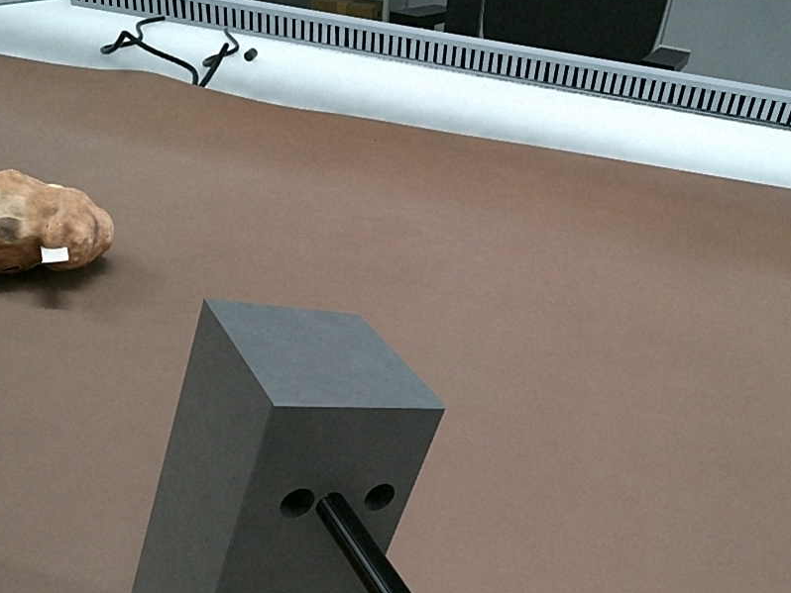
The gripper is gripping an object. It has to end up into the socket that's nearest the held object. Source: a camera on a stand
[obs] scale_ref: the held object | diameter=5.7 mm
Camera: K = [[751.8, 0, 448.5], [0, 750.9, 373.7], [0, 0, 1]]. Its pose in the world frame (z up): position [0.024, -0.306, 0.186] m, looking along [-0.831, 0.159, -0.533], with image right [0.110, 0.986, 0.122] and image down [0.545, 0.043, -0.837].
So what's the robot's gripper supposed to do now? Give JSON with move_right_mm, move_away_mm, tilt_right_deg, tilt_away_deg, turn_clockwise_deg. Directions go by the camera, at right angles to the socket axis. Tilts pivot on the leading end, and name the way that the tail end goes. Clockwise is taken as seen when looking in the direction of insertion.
{"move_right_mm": -4.9, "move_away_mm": 1.4, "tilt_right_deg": -1, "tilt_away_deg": 3, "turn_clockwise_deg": 0}

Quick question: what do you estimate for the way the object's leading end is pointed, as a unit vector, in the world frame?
[-0.91, -0.41, -0.05]

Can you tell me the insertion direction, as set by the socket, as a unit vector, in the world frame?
[-0.91, -0.42, 0.00]

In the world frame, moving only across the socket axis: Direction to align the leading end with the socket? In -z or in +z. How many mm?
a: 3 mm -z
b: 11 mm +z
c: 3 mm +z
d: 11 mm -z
a

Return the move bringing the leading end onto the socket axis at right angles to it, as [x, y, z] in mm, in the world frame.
[1.7, -3.6, -3.2]

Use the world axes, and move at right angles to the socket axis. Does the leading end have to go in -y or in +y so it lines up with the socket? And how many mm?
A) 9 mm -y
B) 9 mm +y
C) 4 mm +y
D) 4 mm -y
D
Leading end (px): [330, 505]
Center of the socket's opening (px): [297, 503]
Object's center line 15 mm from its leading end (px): [365, 557]
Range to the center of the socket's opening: 14.7 cm
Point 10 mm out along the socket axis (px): [318, 538]
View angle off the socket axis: 47°
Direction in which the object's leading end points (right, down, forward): [-0.51, -0.47, 0.72]
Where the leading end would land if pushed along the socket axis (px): [317, 485]
